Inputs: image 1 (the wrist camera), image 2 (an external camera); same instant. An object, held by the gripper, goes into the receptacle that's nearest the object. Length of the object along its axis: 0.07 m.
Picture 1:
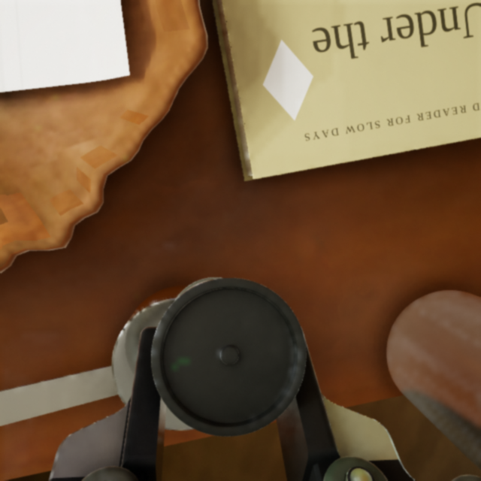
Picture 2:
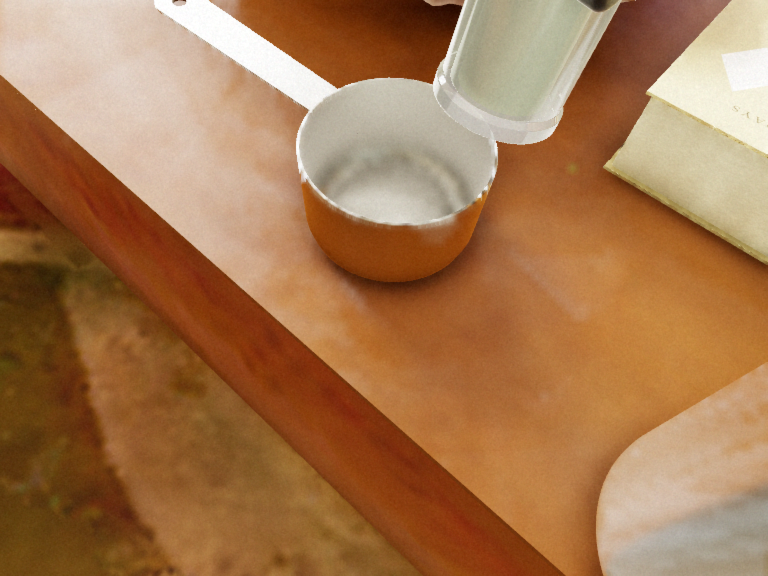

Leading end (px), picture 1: (214, 323)
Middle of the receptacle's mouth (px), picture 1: (181, 365)
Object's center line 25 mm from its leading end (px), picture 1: (218, 331)
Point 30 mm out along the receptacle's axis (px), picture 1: (178, 401)
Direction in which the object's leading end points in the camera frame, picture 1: [-0.10, 0.09, 0.99]
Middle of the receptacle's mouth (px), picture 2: (398, 144)
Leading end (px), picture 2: (494, 102)
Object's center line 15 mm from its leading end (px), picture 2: (519, 47)
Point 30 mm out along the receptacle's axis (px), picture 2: (408, 44)
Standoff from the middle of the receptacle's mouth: 12.6 mm
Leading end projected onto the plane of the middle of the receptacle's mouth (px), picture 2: (484, 139)
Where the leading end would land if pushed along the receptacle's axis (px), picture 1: (213, 313)
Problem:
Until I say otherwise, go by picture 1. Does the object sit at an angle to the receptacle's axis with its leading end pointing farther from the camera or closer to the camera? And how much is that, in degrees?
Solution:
11.6 degrees farther
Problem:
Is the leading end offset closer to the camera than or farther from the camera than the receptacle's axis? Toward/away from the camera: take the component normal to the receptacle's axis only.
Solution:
Closer
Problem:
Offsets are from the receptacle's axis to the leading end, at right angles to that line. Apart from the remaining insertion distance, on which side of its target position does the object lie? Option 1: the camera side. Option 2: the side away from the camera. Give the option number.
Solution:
1
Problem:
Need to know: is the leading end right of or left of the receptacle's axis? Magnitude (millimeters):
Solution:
12.2 mm right
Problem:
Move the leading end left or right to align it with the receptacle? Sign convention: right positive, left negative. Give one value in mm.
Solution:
-12.2
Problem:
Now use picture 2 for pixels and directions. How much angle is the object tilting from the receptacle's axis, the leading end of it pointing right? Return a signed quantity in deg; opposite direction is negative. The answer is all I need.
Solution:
-7.8
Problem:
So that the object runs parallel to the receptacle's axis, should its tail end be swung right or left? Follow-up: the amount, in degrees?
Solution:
7.8 degrees left
